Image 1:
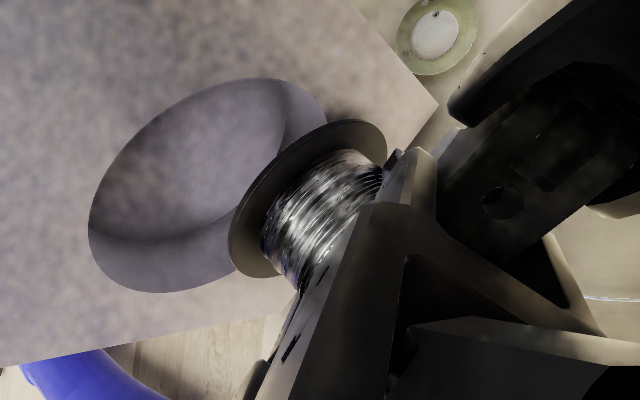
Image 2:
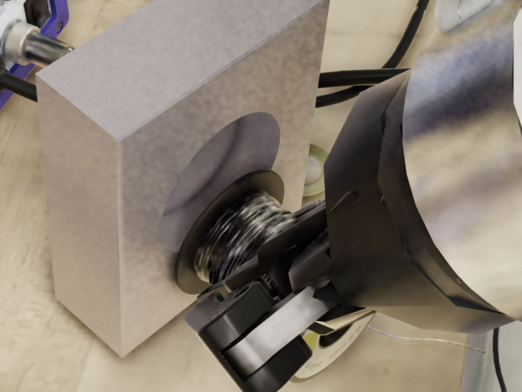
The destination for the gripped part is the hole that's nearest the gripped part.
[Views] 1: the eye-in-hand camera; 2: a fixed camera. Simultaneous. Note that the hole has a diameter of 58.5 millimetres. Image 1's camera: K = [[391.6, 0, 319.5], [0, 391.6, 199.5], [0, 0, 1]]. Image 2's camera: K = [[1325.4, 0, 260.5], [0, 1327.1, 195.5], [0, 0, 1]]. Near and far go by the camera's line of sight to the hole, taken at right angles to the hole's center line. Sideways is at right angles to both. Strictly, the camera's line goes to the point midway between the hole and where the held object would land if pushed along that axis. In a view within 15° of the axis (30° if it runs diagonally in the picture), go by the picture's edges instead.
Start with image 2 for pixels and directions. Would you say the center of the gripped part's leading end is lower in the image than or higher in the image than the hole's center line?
lower
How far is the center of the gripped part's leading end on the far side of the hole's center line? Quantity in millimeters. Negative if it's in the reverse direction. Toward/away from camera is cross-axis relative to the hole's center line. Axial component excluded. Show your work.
Image 2: leading end at [228, 231], hole at [221, 183]
Image 1: leading end at [312, 203], hole at [230, 198]
Let g be the gap along the axis, d the offset away from image 2's camera, and s the offset downward in image 2
s ≈ 11.8 mm
In image 2 it looks 12.6 mm out along the axis: 0.9 g + 0.44 d - 0.01 s = 12.6
In image 1 it looks 16.8 mm across the axis (right is positive): 0.86 d - 0.51 s = 16.8
Solving: g = 1.2 mm, d = 26.5 mm
Answer: 26.5
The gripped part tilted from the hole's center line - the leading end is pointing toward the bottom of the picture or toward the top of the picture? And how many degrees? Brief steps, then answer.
Leading end at [228, 231]
50 mm back along its center line: [329, 313]
If it were straight, that would be at [330, 313]
The difference has a component of 0.6 px toward the bottom of the picture
At about 2.87 px/mm, that's 0.6 / 2.87 = 0.2 mm
Its tail end leans asin(0.2 / 50) = 0° that way
Answer: 0°
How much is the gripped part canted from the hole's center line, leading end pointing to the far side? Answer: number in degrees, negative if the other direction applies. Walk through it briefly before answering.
If it were straight, the gripped part would be seen about 66° from end-on
It's seen about 65° from end-on
Its tail end leans 66 - 65 = 1° to the near side, so its leading end points to the far side
Answer: 1
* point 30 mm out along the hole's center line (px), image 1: [312, 295]
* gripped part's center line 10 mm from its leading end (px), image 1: [335, 226]
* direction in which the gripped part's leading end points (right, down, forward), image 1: [-0.62, -0.61, 0.48]
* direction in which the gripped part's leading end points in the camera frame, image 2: [-0.71, -0.56, 0.41]
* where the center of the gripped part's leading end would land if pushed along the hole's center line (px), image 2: [226, 228]
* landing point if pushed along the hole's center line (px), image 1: [310, 200]
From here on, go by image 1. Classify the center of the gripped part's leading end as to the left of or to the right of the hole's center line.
right
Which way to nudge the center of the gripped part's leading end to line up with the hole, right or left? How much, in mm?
left, 14.3 mm
